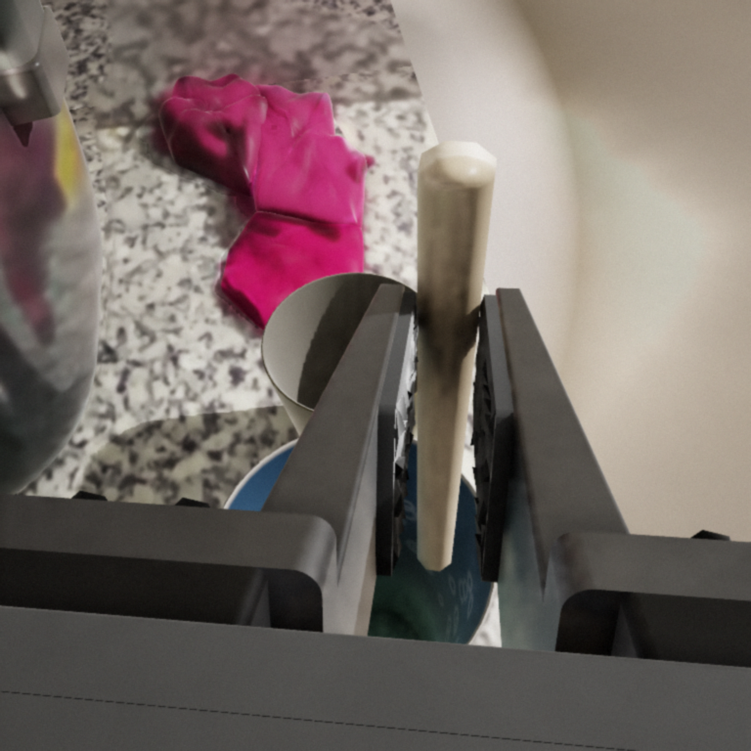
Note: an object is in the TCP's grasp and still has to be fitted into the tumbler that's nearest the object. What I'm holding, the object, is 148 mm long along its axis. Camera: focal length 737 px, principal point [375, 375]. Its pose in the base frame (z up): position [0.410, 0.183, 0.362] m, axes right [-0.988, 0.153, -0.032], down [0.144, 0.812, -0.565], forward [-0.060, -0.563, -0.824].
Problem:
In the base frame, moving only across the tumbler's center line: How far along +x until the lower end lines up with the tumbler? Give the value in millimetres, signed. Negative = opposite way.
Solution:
25

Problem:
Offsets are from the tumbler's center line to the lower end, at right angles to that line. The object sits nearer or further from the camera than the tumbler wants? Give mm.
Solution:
Nearer, 4 mm.

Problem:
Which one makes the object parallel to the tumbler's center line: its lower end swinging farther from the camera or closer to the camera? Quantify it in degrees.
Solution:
1.0 degrees closer

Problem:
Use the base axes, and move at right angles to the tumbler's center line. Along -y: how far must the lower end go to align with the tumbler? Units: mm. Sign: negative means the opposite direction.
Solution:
7

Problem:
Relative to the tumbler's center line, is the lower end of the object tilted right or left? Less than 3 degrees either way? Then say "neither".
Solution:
neither

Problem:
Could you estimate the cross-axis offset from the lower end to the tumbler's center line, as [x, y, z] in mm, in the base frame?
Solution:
[24.6, -7.0, 0.0]

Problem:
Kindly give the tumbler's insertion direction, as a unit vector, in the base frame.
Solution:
[0.00, 0.00, -1.00]

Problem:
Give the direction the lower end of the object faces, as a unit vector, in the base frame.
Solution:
[-0.02, -0.02, -1.00]

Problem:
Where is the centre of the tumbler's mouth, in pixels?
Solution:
[351, 551]

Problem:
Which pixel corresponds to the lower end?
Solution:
[434, 553]

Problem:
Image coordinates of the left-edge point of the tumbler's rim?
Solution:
[211, 555]

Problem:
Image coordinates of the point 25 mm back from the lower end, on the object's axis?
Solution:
[436, 522]

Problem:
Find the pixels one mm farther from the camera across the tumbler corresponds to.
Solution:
3.1

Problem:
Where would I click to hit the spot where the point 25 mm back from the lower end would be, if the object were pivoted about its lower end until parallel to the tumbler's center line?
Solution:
[438, 520]

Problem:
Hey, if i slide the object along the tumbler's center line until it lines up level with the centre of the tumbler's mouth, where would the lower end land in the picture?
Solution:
[434, 560]
